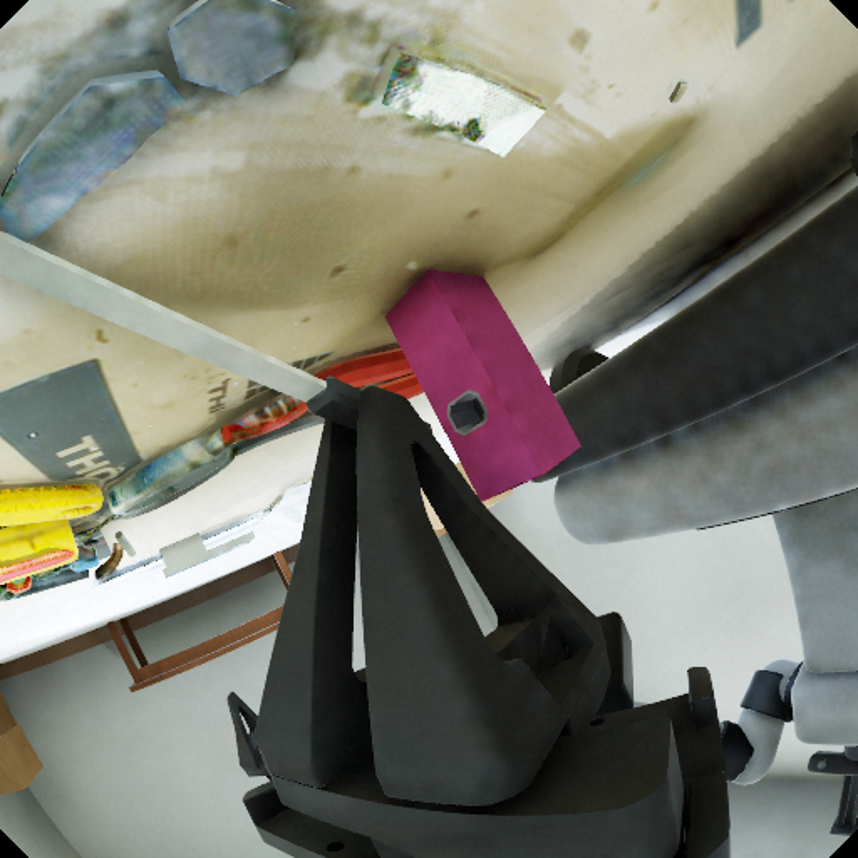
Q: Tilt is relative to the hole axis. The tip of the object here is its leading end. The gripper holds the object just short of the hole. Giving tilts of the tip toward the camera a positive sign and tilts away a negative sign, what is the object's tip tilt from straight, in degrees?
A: -14°

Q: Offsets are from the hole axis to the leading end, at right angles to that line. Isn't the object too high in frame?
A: No

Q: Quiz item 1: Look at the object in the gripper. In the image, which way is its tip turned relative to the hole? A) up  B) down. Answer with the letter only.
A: B

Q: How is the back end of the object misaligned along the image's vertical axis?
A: Tilted up

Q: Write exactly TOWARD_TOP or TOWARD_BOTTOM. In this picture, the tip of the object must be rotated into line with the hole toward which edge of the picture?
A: TOWARD_TOP

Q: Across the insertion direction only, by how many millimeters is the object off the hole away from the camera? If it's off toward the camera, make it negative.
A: +1.7 mm

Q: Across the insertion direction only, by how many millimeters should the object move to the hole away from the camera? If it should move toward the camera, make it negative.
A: -1.7 mm
